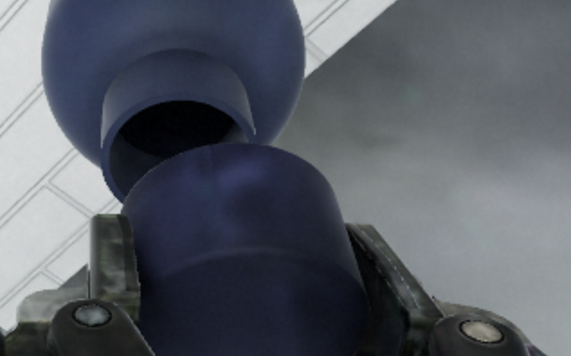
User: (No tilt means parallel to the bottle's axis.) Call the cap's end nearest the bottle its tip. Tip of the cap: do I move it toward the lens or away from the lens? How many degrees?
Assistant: Away from the lens, 7°

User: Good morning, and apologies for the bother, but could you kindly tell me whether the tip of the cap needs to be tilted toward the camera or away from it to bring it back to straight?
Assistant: Away

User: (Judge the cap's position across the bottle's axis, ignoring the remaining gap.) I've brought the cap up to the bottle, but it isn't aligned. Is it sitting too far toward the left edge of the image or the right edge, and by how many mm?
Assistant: The right edge, 8.3 mm

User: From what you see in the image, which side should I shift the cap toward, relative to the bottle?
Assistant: The left

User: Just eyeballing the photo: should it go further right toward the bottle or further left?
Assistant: It should go further left.

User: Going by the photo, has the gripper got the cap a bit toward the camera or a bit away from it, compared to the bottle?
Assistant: A bit toward the camera, 5.4 mm.

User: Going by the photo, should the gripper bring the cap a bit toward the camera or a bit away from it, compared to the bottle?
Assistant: A bit away from the camera, 5.4 mm.
